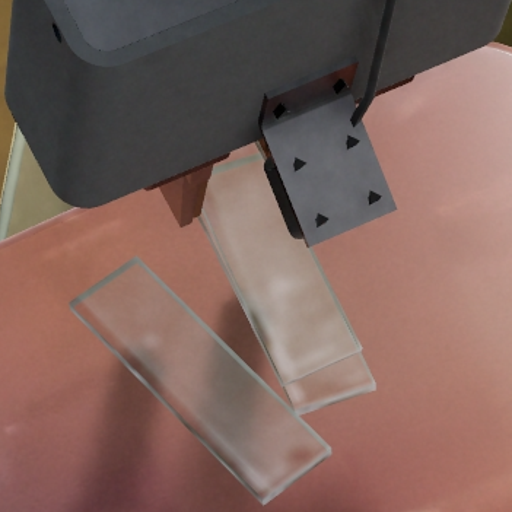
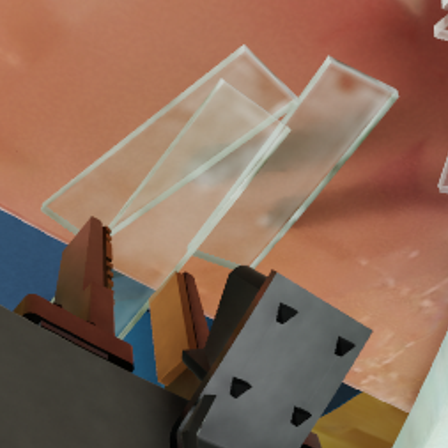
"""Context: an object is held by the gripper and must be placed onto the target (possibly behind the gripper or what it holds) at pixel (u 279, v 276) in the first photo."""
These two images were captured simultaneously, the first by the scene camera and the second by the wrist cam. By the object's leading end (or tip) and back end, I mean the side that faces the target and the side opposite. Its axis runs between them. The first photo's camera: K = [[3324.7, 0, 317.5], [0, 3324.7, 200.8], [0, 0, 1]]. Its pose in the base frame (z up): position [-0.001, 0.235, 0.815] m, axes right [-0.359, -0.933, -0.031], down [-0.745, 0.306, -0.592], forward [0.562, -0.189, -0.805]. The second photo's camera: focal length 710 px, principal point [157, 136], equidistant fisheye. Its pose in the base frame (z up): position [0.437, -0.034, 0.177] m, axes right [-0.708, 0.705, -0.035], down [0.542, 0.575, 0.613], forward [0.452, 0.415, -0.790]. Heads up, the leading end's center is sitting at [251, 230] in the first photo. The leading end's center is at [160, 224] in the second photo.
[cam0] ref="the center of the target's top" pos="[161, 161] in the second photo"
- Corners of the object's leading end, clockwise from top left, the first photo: [143, 108], [221, 76], [360, 352], [281, 387]
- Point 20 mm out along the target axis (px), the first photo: [276, 237]
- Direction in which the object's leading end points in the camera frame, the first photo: [-0.18, 0.31, 0.93]
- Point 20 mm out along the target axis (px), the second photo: [158, 204]
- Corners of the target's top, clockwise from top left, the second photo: [39, 210], [245, 49], [300, 103], [95, 248]
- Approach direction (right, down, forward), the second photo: [0.03, -0.61, 0.79]
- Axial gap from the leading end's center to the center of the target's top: 20.2 mm
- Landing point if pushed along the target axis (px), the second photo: [162, 180]
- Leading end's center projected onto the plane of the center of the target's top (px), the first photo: [254, 269]
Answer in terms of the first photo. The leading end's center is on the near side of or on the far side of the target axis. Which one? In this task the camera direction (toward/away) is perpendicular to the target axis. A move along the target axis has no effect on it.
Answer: Far side
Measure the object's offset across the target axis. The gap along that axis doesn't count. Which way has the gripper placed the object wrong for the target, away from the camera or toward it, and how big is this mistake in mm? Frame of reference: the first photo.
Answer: Away from the camera, 3.3 mm.
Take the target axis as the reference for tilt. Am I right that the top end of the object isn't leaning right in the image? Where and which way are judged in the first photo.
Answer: No
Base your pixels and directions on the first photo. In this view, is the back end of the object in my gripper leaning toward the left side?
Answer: No
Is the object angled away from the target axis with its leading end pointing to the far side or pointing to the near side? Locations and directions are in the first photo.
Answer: Far side
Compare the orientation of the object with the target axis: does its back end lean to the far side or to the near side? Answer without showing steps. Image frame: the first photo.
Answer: Near side
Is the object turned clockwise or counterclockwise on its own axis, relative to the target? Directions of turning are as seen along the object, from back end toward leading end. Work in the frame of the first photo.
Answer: Counterclockwise
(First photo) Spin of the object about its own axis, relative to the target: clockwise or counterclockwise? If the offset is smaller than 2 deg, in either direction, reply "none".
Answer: Counterclockwise
